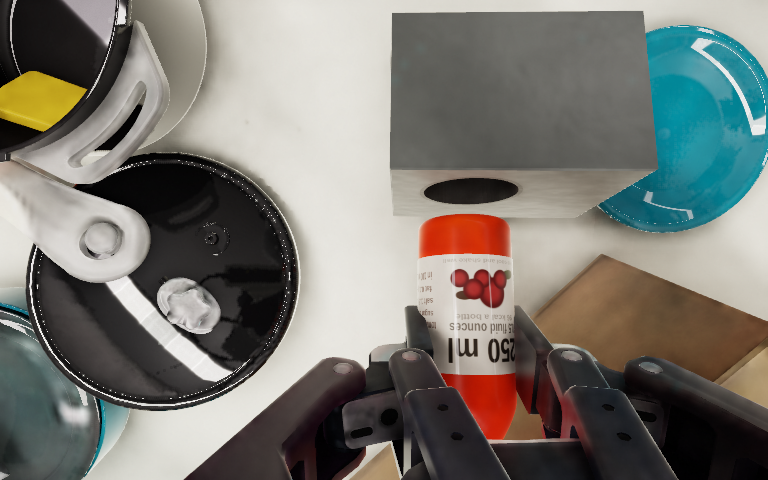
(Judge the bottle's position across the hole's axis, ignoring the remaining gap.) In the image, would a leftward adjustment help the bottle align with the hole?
No
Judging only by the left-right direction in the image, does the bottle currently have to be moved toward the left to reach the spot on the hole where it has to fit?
No
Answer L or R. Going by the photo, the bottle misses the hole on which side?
L
